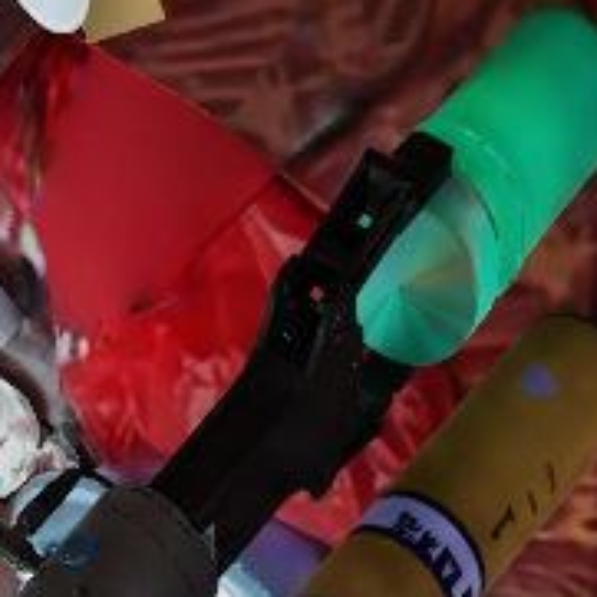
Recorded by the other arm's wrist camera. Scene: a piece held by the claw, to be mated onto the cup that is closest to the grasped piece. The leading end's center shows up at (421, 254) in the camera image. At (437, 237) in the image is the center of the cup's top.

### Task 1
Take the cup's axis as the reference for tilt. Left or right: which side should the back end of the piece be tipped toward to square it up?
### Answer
Left
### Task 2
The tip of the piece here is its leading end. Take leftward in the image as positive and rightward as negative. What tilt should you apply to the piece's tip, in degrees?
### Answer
-5°
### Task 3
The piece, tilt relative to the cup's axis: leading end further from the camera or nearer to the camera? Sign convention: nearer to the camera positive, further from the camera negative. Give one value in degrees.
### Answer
-3
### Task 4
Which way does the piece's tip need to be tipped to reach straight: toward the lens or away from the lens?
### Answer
Toward the lens, by 3°.
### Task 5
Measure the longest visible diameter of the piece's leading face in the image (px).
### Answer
187
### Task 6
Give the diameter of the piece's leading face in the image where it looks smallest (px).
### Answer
143
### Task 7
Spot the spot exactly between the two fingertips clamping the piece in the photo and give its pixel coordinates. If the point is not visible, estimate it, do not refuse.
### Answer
(424, 251)
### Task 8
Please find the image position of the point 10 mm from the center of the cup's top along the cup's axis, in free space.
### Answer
(421, 257)
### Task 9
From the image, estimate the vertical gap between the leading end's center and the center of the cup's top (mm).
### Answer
9.1
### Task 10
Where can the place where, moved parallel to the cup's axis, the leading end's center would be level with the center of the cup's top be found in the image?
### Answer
(436, 236)
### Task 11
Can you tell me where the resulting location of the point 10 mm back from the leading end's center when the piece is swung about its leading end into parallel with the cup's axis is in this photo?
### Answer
(404, 274)
